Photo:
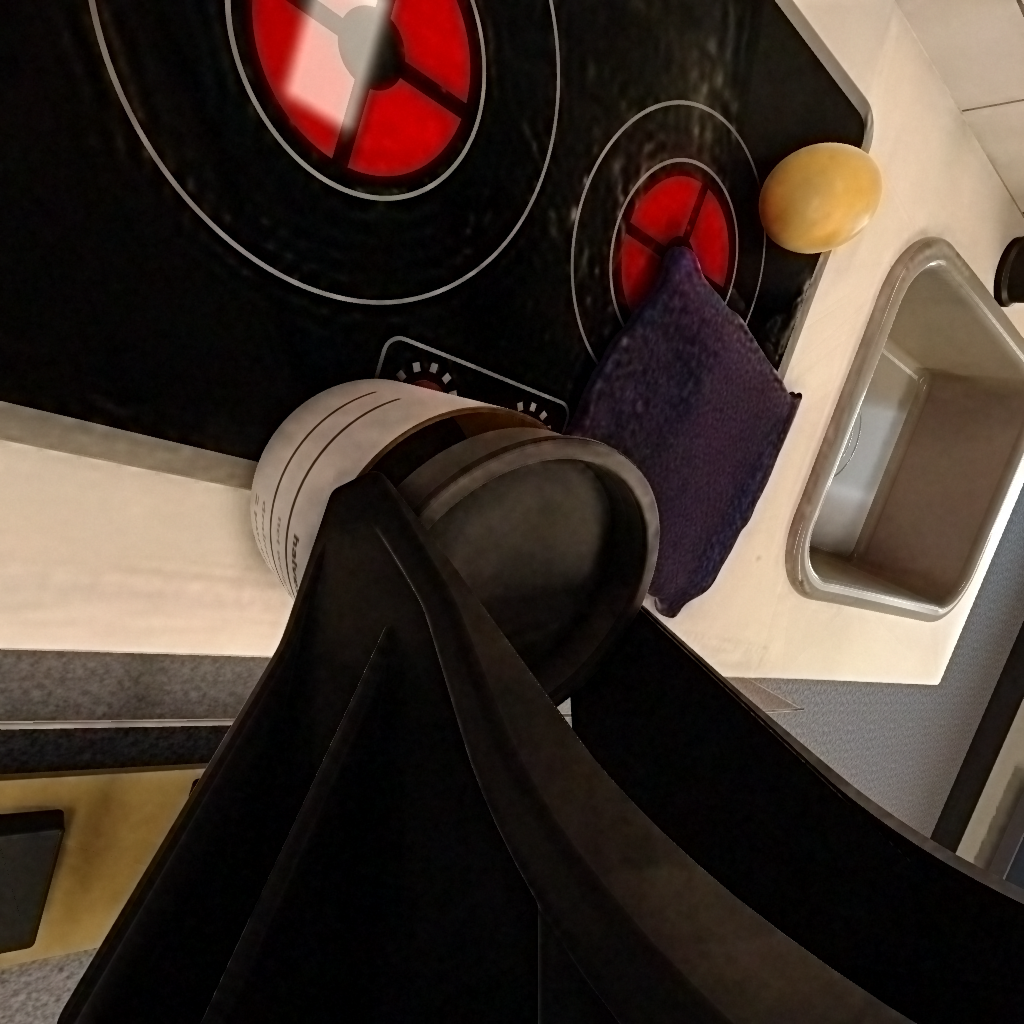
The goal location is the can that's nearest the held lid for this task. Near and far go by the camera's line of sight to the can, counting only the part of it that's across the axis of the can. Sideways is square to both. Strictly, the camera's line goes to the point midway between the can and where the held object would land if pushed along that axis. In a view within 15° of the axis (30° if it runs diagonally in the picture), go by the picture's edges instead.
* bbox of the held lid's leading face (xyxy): [340, 427, 610, 697]
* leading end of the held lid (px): [490, 572]
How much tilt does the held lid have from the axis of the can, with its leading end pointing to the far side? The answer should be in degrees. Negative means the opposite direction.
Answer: -5
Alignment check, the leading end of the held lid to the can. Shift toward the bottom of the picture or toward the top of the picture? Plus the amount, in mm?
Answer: 1 mm down
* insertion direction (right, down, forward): [-0.57, -0.28, 0.77]
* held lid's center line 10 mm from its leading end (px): [518, 599]
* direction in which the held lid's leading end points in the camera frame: [-0.53, -0.44, 0.72]
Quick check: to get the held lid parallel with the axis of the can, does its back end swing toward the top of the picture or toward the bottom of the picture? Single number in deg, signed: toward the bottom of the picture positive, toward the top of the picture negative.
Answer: -9
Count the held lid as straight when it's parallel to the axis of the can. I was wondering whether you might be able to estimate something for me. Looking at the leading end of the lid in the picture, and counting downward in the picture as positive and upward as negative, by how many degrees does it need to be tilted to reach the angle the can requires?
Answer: +9°
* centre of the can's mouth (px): [471, 563]
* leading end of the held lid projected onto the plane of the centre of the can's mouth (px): [473, 561]
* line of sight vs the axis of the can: 38 degrees
